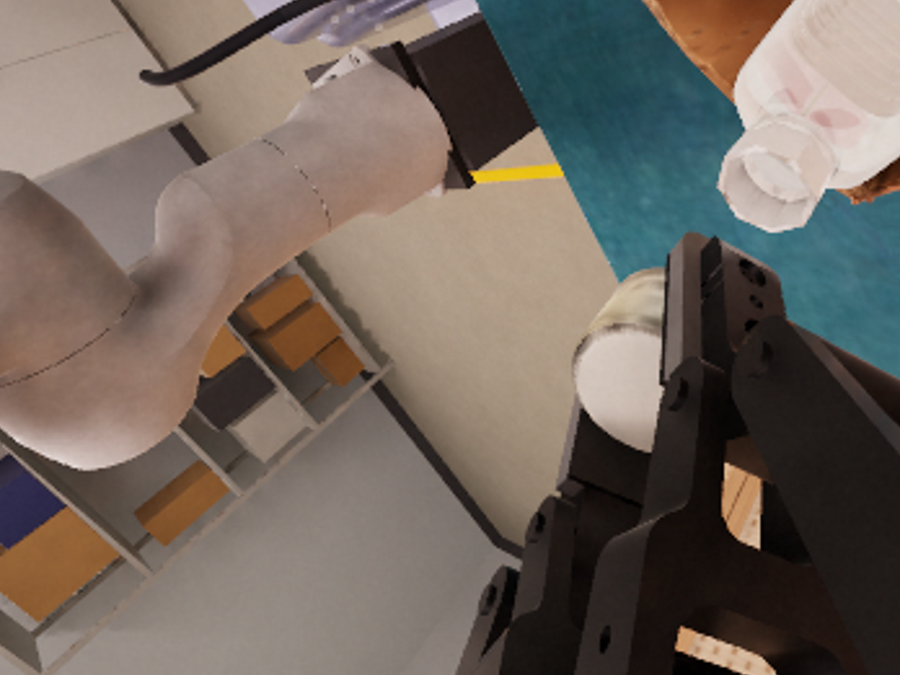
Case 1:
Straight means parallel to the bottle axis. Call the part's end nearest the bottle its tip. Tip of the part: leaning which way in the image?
Left

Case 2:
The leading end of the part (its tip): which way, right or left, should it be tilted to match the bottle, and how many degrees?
Right, 4°

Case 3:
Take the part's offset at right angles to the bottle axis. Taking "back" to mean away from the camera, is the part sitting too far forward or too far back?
too far back

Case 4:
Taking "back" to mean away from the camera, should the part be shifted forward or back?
forward

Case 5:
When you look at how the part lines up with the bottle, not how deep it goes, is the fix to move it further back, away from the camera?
No

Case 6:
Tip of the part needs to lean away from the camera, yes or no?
No

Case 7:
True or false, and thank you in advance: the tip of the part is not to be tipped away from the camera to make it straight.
True
